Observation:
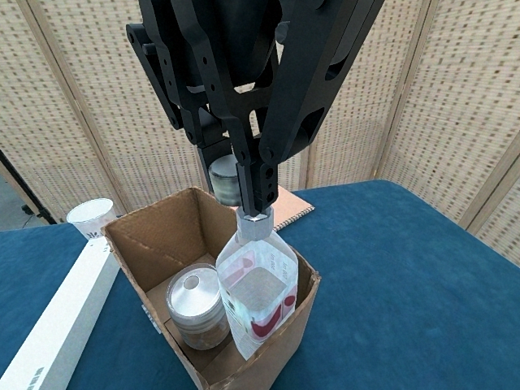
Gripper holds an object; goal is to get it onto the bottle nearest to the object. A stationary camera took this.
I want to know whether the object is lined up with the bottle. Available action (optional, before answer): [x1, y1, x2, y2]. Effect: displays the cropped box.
[170, 120, 290, 240]
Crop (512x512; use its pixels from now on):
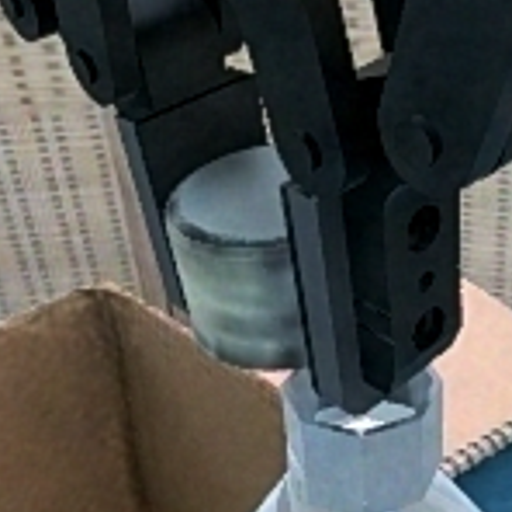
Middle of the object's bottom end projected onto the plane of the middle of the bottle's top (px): [298, 365]
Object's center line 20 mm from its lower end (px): [271, 195]
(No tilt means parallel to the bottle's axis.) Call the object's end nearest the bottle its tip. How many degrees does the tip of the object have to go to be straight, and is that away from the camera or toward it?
2.9°, toward the camera
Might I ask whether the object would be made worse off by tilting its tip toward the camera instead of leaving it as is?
No
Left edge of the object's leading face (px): [191, 319]
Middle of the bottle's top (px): [361, 382]
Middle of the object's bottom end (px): [292, 306]
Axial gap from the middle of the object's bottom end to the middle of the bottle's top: 11.8 mm
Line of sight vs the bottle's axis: 52.2°
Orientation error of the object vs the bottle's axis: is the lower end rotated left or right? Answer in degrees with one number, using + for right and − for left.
3.3
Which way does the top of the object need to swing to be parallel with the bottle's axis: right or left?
Right
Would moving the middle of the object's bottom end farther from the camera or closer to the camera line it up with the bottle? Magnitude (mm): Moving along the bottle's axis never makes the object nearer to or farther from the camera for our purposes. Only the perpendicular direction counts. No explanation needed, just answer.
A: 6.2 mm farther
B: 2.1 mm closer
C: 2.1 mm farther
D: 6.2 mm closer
D
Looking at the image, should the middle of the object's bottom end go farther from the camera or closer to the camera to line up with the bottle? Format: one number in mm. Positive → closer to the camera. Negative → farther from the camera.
6.2
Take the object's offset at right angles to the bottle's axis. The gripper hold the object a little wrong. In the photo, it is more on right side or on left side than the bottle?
Left side
